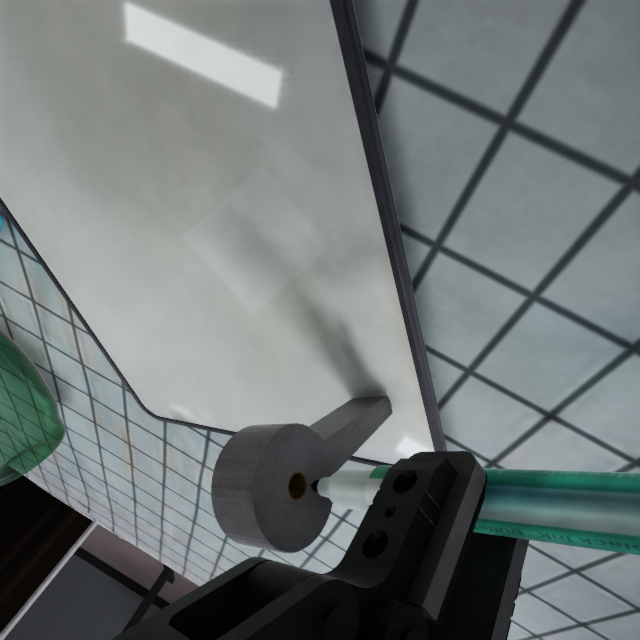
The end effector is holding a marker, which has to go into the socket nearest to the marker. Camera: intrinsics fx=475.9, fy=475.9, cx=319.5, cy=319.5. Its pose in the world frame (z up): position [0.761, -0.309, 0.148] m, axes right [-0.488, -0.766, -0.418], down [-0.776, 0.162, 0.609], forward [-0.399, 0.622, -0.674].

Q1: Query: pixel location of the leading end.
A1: (311, 485)
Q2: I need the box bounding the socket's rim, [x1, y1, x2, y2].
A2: [289, 473, 305, 499]
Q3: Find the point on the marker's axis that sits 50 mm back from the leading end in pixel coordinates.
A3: (422, 495)
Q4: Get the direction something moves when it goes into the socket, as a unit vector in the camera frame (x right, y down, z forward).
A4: [-0.77, 0.16, 0.62]
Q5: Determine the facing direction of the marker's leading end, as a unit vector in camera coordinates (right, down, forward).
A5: [-0.63, 0.21, 0.75]
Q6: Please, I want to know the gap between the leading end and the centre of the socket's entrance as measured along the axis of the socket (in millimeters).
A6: 1.8 mm
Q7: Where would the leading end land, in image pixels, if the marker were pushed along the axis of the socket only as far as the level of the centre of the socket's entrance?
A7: (307, 485)
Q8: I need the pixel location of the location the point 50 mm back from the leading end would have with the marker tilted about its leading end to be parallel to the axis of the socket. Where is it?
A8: (441, 495)
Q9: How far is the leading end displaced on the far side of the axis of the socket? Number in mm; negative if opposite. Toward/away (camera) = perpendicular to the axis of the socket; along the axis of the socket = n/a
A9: 5.5
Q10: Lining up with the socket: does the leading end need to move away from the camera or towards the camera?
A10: Towards
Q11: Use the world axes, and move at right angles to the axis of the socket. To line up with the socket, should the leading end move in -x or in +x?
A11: +x
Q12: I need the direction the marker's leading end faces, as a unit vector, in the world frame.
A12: [-0.15, 0.98, -0.11]
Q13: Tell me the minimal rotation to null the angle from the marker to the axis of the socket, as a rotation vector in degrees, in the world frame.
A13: [7, 0, -9]
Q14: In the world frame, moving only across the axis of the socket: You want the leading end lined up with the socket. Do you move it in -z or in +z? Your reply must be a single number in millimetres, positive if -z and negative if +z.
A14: -3.4
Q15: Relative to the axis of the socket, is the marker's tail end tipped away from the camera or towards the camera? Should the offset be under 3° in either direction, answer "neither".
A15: Towards
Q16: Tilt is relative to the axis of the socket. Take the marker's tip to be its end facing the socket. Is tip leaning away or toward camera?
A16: away
